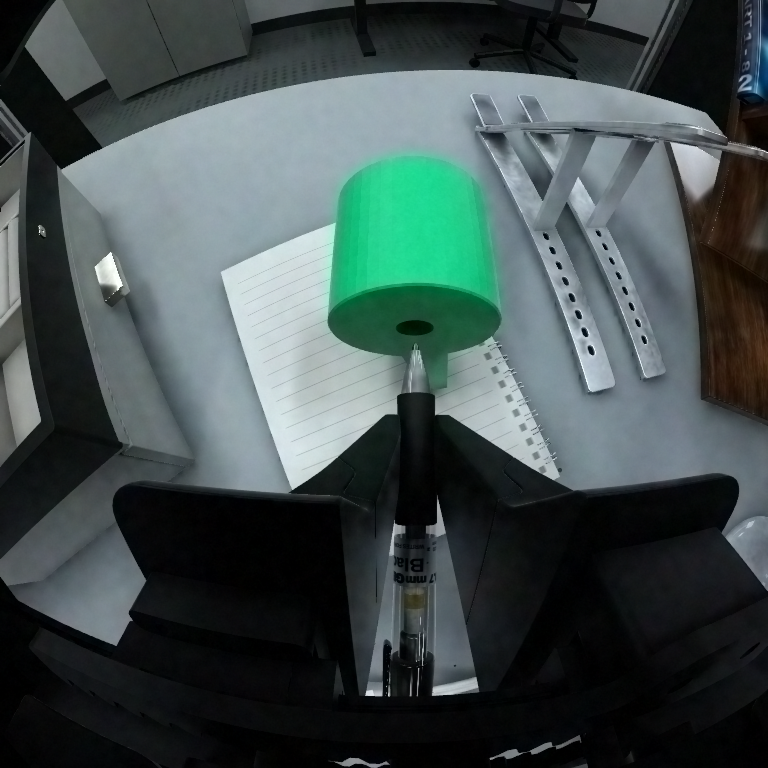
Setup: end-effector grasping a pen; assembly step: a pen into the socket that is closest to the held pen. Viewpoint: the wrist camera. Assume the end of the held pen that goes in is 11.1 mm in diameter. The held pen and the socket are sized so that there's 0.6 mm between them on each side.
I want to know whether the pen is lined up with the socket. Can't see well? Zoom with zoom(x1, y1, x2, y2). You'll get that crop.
zoom(320, 240, 520, 440)
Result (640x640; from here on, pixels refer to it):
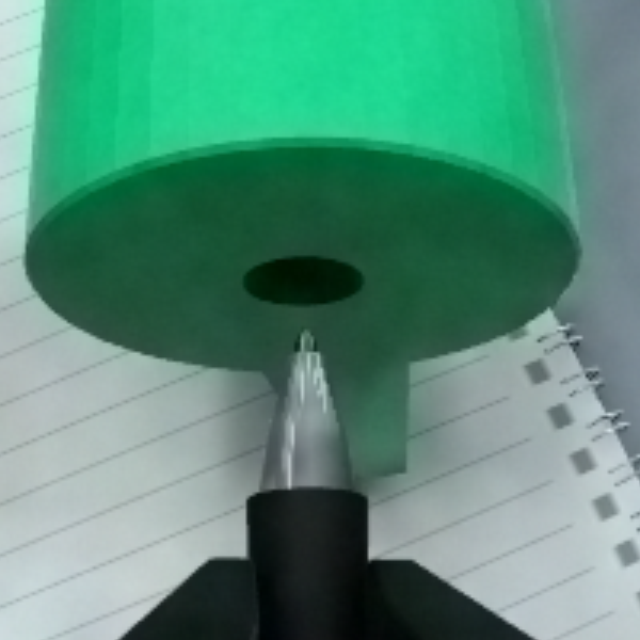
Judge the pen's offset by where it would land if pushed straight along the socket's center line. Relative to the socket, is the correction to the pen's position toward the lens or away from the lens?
Away from the lens
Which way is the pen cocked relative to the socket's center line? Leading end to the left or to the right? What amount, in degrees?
0°
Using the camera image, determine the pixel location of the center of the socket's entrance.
(303, 282)
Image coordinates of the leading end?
(305, 327)
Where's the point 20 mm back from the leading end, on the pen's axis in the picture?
(307, 535)
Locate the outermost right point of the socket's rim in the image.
(364, 281)
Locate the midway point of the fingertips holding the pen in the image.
(296, 615)
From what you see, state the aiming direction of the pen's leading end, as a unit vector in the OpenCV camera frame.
[0.01, -0.97, 0.25]
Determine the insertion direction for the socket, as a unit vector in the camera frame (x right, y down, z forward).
[0.01, -0.96, 0.26]
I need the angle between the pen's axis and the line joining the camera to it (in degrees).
69°
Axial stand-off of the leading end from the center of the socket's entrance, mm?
6.7 mm
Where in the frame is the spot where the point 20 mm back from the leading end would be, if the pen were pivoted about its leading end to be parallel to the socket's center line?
(308, 535)
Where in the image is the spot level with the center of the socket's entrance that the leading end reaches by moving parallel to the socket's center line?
(304, 263)
